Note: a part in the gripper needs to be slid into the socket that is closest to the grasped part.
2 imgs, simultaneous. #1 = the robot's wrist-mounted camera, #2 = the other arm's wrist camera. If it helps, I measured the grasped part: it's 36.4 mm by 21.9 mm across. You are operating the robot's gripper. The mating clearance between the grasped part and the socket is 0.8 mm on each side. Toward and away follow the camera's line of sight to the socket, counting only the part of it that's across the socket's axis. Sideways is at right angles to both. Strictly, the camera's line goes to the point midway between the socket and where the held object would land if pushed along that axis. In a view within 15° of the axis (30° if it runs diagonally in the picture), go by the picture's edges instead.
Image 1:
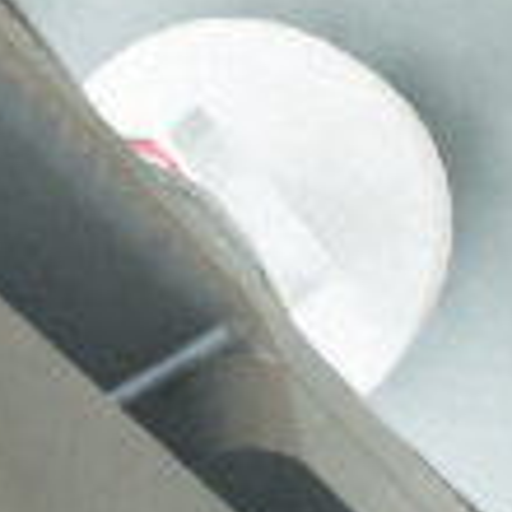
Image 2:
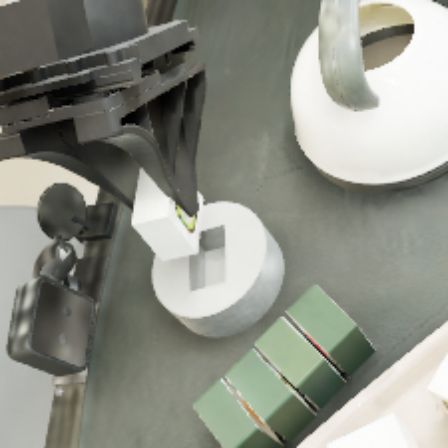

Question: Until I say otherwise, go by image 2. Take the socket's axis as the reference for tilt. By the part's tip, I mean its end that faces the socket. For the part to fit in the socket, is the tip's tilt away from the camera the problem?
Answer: No
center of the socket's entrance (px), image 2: (207, 257)
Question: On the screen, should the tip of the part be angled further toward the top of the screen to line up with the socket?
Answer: Yes
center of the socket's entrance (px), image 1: (219, 226)
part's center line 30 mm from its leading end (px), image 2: (159, 198)
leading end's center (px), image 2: (183, 229)
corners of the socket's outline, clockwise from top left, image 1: (107, 187), (198, 101), (342, 269), (240, 355)
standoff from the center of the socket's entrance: 31 mm
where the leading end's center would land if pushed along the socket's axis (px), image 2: (207, 256)
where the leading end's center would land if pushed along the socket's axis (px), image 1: (221, 229)
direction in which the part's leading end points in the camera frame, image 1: [0.35, -0.01, 0.94]
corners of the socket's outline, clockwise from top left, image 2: (189, 234), (225, 224), (226, 281), (189, 292)
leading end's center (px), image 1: (160, 241)
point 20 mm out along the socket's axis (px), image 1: (182, 233)
